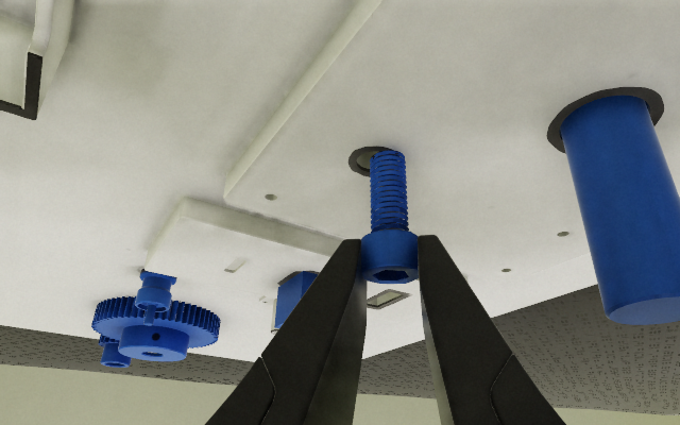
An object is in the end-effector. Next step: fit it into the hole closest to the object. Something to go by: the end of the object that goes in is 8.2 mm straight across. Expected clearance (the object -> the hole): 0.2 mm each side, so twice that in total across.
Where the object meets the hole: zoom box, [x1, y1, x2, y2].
[280, 130, 460, 310]
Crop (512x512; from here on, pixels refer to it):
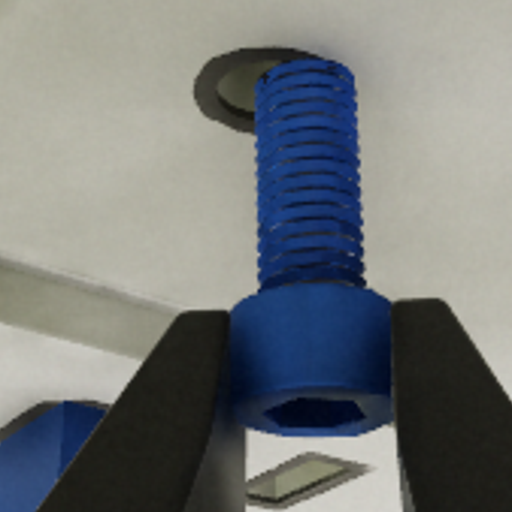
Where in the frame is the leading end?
(304, 84)
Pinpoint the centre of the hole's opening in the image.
(268, 92)
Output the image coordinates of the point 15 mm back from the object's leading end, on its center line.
(310, 250)
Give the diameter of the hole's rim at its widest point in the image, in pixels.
106
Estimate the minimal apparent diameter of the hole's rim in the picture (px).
60
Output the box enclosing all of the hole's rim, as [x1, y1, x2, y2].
[216, 61, 322, 121]
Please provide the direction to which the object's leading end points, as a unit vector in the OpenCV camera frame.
[0.01, -0.91, 0.42]
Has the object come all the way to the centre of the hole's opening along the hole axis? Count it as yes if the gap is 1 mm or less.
Yes
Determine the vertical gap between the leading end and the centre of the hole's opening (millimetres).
0.7
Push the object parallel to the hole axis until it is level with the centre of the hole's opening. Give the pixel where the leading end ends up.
(304, 77)
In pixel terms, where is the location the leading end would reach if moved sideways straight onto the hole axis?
(268, 99)
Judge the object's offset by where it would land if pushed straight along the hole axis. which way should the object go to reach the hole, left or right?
left
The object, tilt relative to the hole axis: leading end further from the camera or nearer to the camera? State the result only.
Nearer
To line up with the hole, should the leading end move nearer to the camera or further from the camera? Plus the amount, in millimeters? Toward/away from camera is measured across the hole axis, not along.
2.0 mm further
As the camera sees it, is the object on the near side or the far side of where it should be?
the near side
